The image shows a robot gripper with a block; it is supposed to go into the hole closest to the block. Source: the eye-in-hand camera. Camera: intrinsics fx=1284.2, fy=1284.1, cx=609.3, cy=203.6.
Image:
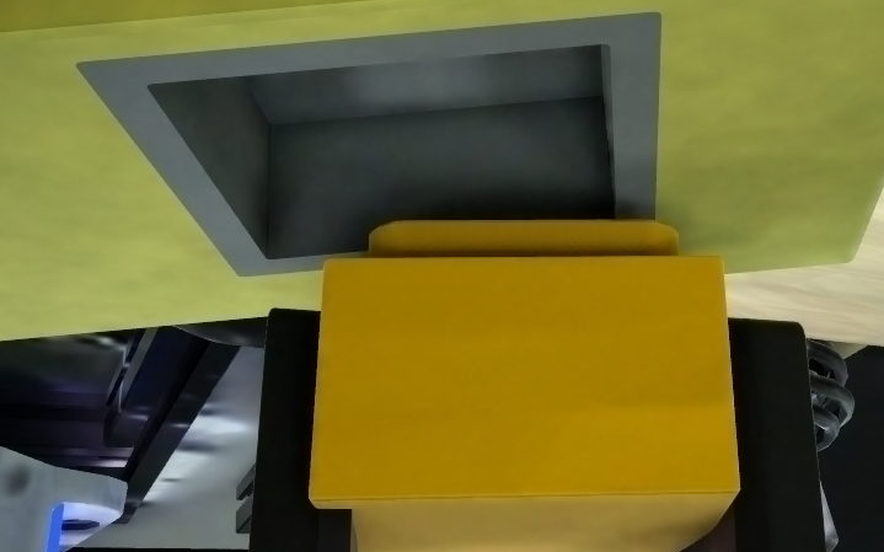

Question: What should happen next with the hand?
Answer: Tilt the block's back end 3 deg right, pivoting on its leading end. Roll it 5 deg counterclockwise, as seen from its back end. Move the block 9 mm left and 17 mm toward the camera. Then guide it straight in.

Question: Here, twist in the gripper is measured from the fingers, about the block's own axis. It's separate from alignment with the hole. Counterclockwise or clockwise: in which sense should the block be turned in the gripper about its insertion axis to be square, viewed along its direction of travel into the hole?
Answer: Clockwise

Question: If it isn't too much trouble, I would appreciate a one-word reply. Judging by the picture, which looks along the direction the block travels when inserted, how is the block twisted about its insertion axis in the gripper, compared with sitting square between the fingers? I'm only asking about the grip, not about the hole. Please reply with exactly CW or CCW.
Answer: CCW
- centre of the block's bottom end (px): (525, 276)
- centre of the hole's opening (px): (414, 166)
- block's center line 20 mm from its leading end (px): (526, 492)
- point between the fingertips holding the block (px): (526, 344)
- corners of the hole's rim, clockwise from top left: (144, 84), (610, 43), (616, 228), (267, 260)
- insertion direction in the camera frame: [-0.09, -0.91, 0.41]
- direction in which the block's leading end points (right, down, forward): [-0.03, -0.91, 0.42]
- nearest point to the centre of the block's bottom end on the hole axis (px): (416, 207)
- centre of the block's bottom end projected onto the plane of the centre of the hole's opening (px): (522, 240)
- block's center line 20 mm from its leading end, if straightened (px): (539, 491)
